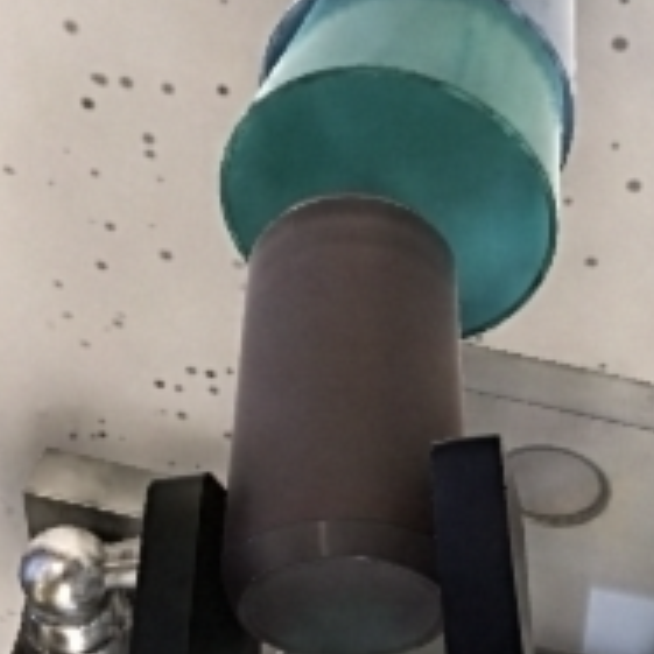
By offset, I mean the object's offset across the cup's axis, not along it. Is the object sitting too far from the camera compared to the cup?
Yes
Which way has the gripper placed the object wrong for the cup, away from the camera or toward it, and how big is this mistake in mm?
Away from the camera, 1 mm.
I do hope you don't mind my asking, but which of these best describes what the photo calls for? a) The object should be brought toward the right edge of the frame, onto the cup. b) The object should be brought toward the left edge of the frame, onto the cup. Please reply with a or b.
a
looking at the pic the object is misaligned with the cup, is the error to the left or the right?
to the left
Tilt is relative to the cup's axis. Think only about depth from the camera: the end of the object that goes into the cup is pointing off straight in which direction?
Toward the camera
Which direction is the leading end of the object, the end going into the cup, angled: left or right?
left
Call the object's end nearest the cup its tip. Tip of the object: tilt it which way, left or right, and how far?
13° to the right
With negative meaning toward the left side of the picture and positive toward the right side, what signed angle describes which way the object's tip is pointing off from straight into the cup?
-13°
